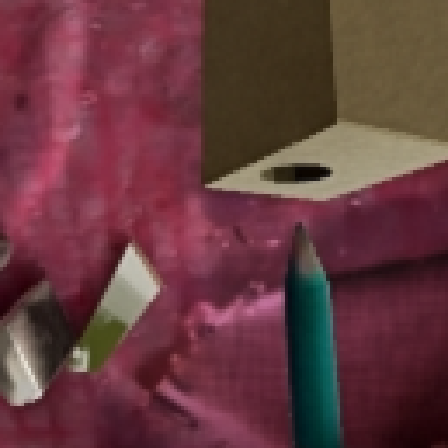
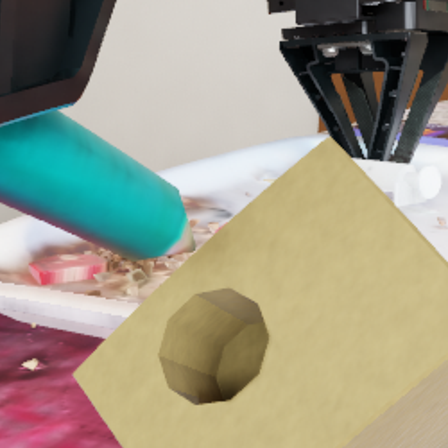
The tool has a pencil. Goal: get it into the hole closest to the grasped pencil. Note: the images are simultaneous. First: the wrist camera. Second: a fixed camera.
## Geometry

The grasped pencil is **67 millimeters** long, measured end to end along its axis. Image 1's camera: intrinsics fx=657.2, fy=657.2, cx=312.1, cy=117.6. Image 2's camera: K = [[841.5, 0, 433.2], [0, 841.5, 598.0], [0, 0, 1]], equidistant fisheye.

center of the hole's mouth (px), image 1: (296, 174)
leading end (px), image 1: (299, 222)
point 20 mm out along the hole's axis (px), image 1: (302, 298)
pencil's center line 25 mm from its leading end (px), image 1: (311, 402)
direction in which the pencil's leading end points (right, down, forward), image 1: [-0.07, -0.95, 0.29]
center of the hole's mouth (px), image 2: (212, 345)
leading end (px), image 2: (192, 247)
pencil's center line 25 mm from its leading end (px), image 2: (32, 161)
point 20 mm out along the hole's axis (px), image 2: (108, 298)
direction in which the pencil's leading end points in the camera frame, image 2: [0.17, -0.14, 0.98]
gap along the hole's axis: 10 mm
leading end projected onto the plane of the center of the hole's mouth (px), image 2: (233, 275)
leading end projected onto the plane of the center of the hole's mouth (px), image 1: (296, 161)
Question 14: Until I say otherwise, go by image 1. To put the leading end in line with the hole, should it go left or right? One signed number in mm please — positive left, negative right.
0
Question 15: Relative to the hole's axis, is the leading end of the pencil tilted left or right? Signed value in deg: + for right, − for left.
-1.4
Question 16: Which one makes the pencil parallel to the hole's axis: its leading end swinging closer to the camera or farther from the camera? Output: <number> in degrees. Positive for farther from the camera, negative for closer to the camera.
3.1
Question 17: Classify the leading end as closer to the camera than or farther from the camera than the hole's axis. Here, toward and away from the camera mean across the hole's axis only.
closer
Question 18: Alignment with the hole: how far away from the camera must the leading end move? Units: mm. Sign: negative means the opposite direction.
8
